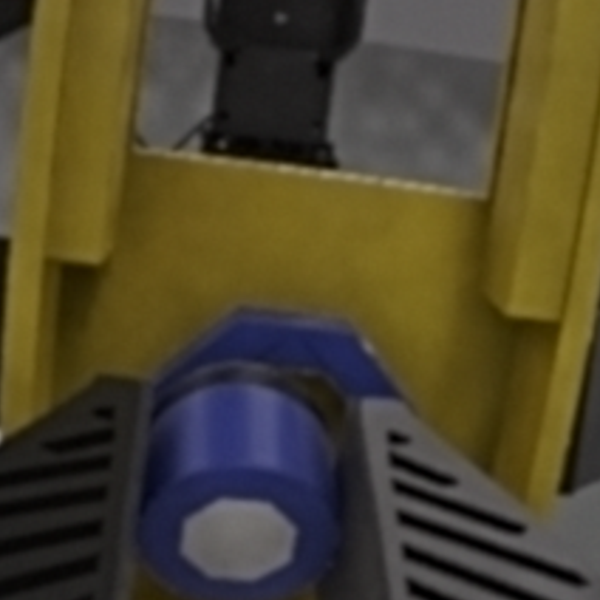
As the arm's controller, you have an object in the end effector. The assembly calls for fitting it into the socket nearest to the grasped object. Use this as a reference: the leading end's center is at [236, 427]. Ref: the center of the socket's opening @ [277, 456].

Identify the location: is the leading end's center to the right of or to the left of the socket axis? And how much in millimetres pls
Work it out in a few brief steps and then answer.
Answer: Leading end at [236, 427], socket at [277, 456]
Gap along the axis ≈ 10.3 mm
Pushed straight in, it lands at [235, 401]
Its miss has a component of 36.5 px to the left
Scale that way ≈ 7.58 px/mm
Offset = 36.5 / 7.58 = 4.8 mm
Final answer: left, 4.8 mm

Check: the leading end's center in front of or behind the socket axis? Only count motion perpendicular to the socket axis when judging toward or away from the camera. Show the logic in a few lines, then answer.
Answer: Leading end at [236, 427], socket at [277, 456]
Gap along the axis ≈ 10.3 mm
Pushed straight in, it lands at [235, 401]
Its miss has a component of 58.5 px toward the viewer
Scale that way ≈ 7.17 px/mm
Offset = 58.5 / 7.17 = 8.2 mm
Final answer: in front

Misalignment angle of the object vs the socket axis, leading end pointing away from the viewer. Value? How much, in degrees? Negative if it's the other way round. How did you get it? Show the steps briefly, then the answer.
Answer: Leading end at [236, 427]
10 mm back along its center line: [237, 482]
If it were straight, that would be at [237, 455]
The difference has a component of 28.4 px away from the viewer
At about 8.21 px/mm, that's 28.4 / 8.21 = 3.5 mm
Its rear end leans asin(3.5 / 10) = 20° that way, so its leading end points toward the viewer
Final answer: -20
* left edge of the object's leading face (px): [151, 433]
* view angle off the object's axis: 39°
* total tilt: 20°
